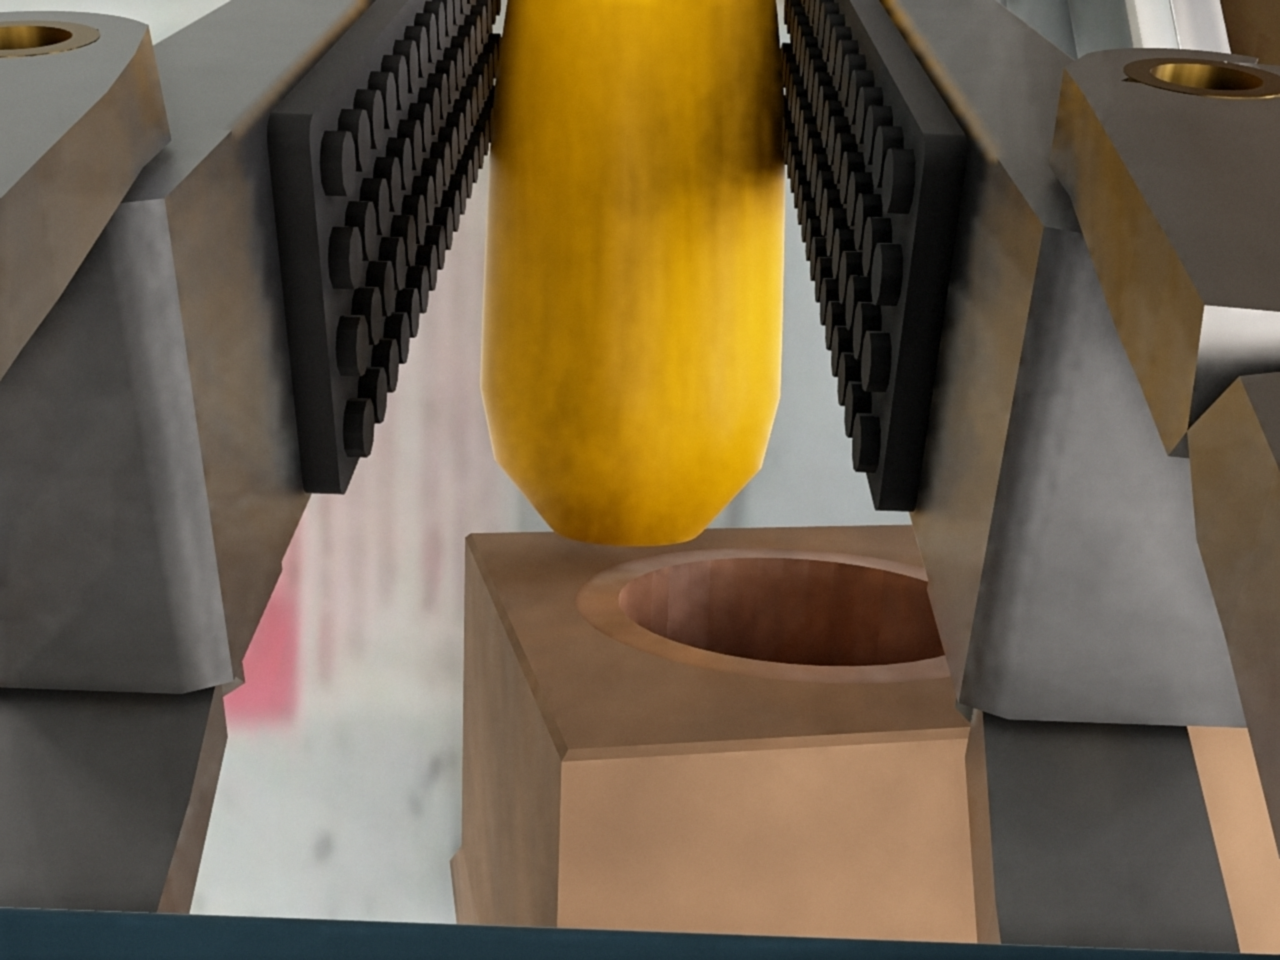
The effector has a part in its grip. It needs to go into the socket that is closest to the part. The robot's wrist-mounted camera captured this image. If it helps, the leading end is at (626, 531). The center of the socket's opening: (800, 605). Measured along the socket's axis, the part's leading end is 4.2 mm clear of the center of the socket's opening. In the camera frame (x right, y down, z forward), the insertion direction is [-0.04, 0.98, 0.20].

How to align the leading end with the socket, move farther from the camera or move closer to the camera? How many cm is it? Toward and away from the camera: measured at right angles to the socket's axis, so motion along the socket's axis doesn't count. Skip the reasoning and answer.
closer, 0.78 cm
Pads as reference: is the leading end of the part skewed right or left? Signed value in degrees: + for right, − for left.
+1
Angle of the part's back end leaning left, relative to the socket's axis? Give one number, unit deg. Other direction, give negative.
+1
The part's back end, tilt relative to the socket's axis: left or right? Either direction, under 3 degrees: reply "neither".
neither
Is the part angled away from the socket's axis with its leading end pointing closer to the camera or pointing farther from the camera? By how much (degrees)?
closer, 2 degrees
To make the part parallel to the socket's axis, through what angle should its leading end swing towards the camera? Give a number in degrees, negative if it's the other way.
-2
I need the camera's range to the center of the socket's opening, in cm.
13.0 cm
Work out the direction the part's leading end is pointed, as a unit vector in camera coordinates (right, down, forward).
[-0.02, 0.98, 0.17]
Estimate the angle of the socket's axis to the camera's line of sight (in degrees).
73 degrees
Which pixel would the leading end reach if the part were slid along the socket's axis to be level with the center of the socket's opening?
(625, 572)
